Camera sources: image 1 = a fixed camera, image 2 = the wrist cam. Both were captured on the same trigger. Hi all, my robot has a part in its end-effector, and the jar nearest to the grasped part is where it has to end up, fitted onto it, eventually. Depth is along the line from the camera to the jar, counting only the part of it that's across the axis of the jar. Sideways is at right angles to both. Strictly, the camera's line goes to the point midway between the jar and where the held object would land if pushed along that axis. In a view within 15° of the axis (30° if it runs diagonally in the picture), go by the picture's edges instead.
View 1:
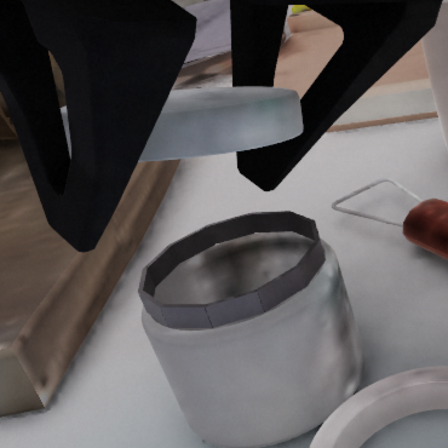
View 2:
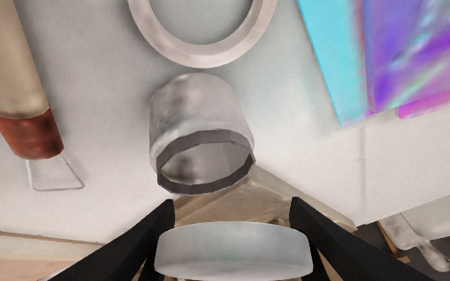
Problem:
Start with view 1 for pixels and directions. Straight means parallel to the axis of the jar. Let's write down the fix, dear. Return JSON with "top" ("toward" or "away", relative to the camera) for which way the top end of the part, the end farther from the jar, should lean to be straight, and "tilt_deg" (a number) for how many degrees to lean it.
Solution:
{"top": "toward", "tilt_deg": 8}

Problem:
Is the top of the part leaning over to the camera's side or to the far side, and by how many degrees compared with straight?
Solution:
To the far side, 8 degrees.

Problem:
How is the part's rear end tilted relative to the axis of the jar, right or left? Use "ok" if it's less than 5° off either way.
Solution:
right

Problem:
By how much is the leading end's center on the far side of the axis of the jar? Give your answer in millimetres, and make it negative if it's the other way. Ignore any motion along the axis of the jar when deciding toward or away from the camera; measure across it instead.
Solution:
-6.0

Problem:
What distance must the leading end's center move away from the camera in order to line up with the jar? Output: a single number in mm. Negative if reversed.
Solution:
+6.0
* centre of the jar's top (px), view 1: (230, 254)
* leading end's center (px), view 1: (187, 139)
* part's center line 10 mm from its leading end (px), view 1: (182, 101)
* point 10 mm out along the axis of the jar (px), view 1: (220, 225)
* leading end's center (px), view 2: (232, 244)
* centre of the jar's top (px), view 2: (208, 172)
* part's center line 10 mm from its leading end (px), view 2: (232, 271)
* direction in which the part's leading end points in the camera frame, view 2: [0.01, -0.79, 0.61]
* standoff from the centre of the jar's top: 39.3 mm
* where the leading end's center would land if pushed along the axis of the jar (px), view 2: (213, 166)
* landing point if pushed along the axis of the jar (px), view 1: (233, 263)
